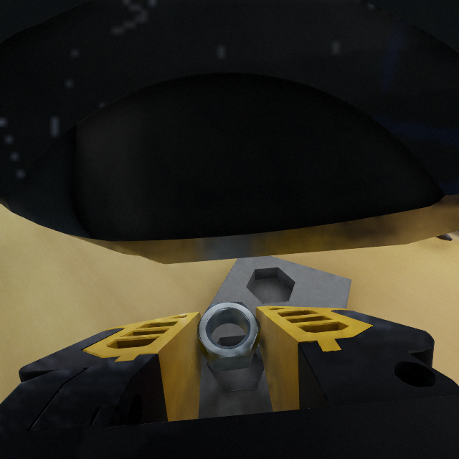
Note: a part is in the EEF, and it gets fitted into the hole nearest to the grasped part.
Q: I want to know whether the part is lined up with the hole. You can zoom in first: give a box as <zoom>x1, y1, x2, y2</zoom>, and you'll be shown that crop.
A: <zoom>160, 280, 290, 410</zoom>
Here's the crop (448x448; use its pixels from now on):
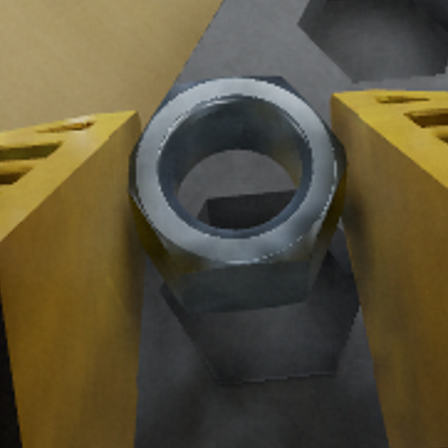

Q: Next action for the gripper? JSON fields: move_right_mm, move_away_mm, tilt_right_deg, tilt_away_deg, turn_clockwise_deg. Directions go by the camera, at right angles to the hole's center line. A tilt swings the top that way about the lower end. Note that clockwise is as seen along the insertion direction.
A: {"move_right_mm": 3.0, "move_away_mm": 0.1, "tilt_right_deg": -1, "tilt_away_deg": 1, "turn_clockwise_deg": 0}
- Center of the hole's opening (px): (266, 279)
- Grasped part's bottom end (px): (237, 213)
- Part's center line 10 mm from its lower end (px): (235, 169)
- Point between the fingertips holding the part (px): (234, 147)
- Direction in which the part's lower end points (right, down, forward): [0.02, 0.74, 0.67]
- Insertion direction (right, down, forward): [0.04, 0.76, 0.65]
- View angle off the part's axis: 27°

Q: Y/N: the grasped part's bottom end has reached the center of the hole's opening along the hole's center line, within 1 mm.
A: No
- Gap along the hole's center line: 0.018 m
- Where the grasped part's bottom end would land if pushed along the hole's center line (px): (243, 282)
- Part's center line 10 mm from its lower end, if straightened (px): (234, 168)
